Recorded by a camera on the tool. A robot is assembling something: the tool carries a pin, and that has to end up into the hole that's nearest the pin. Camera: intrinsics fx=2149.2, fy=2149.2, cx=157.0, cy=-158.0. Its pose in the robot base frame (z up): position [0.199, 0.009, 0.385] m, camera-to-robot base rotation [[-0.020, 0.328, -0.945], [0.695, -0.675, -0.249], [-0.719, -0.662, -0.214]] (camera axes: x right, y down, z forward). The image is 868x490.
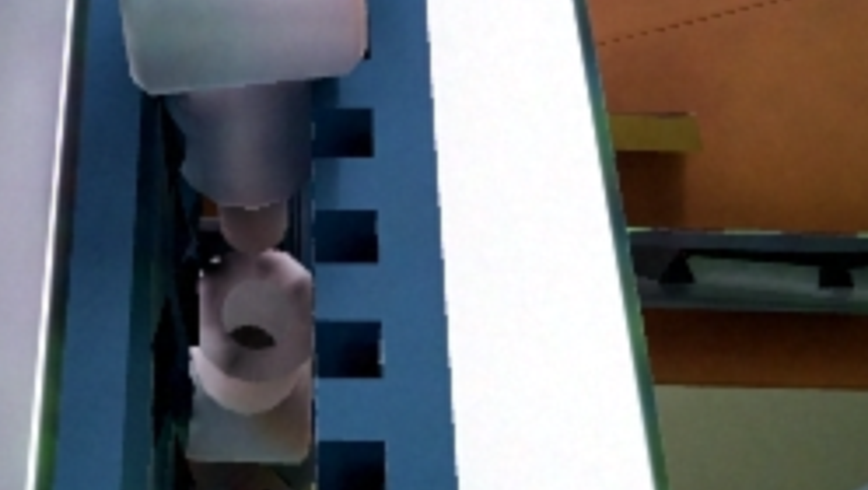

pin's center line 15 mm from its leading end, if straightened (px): (280, 171)
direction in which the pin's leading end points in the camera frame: [0.06, 0.41, 0.91]

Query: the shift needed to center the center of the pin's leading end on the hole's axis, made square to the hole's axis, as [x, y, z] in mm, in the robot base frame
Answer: [2.4, -2.1, -2.5]

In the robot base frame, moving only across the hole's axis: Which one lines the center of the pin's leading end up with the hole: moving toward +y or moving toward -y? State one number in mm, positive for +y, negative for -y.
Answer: -2.1
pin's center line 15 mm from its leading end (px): (247, 130)
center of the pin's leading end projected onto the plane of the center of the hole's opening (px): (249, 230)
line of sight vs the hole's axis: 7 degrees

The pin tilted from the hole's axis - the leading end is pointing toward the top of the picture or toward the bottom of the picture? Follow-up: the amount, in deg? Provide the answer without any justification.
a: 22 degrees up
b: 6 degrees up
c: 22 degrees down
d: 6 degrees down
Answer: d

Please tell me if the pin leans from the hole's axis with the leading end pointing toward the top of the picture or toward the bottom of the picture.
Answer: down

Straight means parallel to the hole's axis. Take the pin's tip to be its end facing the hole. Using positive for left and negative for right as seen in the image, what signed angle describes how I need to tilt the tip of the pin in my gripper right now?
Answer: 5°

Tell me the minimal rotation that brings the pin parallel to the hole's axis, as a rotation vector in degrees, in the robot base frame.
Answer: [-3, 7, -2]

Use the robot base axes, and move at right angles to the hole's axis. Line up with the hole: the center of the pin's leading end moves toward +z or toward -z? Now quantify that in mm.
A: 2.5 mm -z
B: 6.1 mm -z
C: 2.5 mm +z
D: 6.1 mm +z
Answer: A

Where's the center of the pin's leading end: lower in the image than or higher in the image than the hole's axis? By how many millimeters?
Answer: 4.0 mm higher

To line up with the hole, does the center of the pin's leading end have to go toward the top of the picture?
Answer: no
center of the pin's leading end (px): (253, 222)
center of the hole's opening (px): (256, 314)

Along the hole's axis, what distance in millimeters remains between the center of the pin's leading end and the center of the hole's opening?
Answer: Unclear when looking along the axis: about 0 to 11 mm. A side view would help.

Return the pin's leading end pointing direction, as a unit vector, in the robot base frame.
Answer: [-0.73, -0.46, -0.51]

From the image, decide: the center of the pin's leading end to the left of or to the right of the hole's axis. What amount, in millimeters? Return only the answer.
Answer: 0.3 mm left
